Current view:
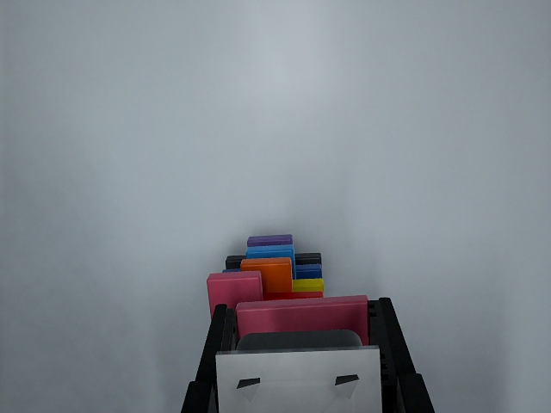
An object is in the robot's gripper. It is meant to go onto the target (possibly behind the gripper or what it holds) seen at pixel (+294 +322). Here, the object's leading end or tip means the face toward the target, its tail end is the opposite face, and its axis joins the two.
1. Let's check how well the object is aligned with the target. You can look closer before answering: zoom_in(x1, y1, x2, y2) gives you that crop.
zoom_in(190, 200, 390, 400)
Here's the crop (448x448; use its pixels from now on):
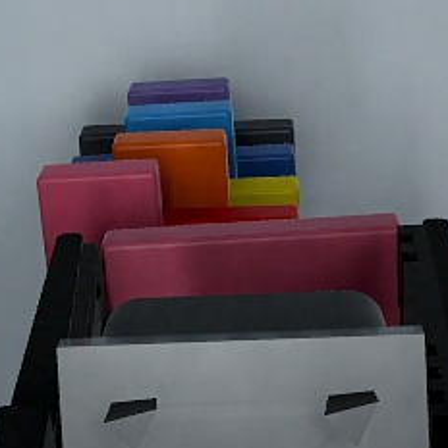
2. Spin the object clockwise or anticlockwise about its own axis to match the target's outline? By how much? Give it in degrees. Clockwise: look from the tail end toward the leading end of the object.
Clockwise, 1.6 deg
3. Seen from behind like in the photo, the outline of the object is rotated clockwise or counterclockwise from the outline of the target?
counterclockwise
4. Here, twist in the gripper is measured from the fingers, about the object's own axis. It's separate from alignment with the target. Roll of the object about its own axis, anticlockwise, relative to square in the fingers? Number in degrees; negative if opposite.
+1.3
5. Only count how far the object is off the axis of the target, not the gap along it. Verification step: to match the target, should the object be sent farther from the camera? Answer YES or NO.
YES
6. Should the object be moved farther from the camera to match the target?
Yes
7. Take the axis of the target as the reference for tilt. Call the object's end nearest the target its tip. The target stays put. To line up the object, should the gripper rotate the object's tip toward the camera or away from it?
Rotate the tip 3.7° toward the camera.
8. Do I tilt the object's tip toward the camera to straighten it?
Yes.
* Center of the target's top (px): (234, 273)
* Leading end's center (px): (255, 282)
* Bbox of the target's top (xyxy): [163, 217, 305, 328]
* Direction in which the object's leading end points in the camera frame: [0.04, -0.19, 0.98]
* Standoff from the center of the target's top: 26.8 mm
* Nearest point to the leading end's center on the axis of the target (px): (231, 352)
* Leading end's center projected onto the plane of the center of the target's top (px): (255, 210)
